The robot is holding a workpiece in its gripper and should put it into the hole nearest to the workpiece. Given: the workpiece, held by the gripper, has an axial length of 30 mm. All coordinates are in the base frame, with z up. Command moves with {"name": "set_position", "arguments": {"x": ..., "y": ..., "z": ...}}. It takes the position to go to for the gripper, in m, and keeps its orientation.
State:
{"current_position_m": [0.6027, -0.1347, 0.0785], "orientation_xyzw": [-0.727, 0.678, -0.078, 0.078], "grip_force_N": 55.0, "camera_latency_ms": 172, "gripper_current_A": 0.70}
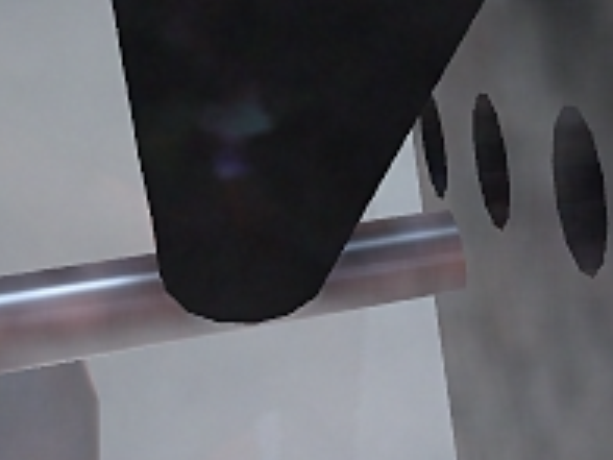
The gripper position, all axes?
[0.6027, -0.1347, 0.0785]
